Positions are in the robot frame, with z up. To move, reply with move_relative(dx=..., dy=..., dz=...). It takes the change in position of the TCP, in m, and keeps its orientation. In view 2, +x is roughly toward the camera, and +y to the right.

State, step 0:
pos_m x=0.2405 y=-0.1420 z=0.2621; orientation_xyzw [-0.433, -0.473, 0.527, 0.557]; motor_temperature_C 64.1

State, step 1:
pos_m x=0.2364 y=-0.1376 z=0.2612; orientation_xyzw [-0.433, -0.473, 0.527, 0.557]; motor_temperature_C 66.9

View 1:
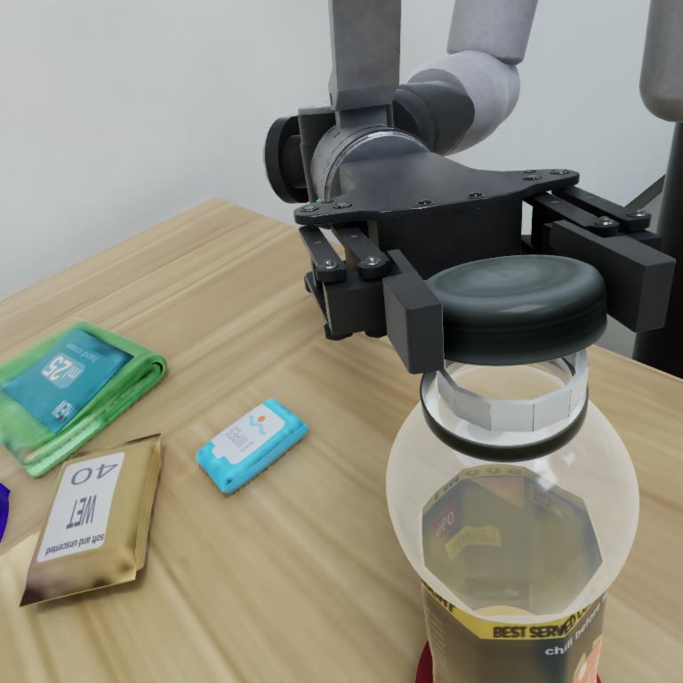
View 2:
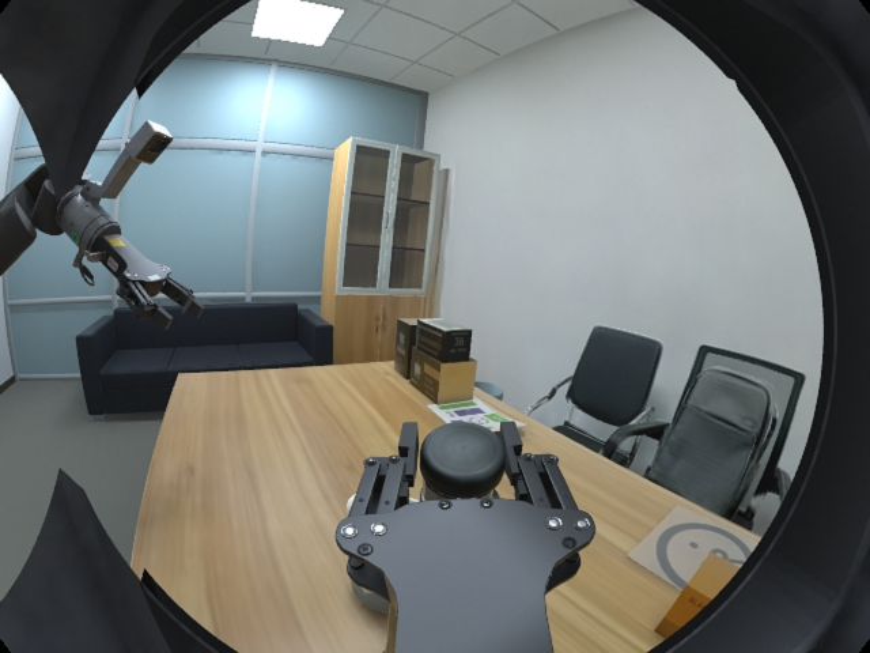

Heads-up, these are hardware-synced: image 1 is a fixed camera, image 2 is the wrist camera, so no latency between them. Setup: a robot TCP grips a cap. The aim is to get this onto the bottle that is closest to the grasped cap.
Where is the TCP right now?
x=0.2364 y=-0.1376 z=0.2612
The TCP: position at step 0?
x=0.2405 y=-0.1420 z=0.2621
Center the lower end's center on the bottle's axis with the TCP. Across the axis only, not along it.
move_relative(dx=0.0005, dy=-0.0003, dz=0.0000)
